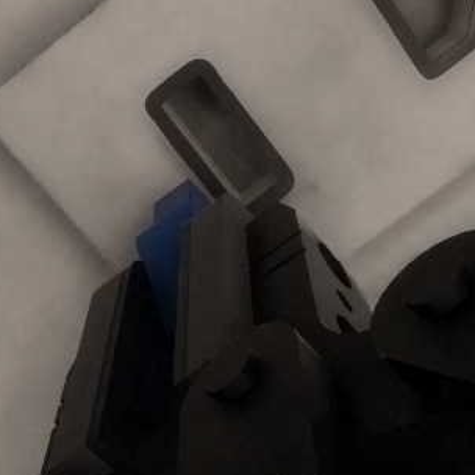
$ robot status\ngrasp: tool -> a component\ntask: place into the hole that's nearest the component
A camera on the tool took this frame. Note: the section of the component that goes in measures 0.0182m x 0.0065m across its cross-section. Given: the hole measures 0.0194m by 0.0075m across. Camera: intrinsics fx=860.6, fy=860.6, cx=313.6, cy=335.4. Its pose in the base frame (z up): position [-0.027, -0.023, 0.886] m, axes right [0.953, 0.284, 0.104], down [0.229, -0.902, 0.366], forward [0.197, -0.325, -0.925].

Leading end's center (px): (211, 233)
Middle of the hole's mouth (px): (221, 144)
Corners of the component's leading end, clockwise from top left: (153, 203), (188, 177), (266, 261), (233, 284)
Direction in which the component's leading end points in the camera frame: [-0.14, -0.59, 0.79]
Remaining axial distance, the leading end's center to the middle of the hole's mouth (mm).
Can't tell exactly from nearly end-on: probably 0 to 11 mm. A side view would settle it.
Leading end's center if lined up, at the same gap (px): (221, 150)
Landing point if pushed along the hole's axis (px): (212, 224)
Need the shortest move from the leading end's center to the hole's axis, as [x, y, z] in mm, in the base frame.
[-1.6, 12.2, 0.0]
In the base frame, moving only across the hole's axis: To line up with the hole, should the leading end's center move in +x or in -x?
-x
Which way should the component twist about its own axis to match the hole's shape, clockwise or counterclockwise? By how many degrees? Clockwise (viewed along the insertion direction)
1.5° clockwise
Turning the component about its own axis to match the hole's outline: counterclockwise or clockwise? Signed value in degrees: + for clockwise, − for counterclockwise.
1.5
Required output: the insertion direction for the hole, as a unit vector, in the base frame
[0.00, 0.00, -1.00]
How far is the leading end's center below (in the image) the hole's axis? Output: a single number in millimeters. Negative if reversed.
12.1
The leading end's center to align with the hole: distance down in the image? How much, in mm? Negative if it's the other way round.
-12.1
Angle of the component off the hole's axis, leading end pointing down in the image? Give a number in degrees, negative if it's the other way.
-14.9
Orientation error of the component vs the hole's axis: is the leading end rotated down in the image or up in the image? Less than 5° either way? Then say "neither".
Up
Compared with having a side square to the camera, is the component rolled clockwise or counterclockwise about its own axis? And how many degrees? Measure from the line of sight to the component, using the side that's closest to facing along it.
35.5° counterclockwise
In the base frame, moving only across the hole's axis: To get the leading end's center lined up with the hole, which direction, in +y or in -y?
+y
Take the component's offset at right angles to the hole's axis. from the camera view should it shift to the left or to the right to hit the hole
to the right
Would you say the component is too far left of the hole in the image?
Yes
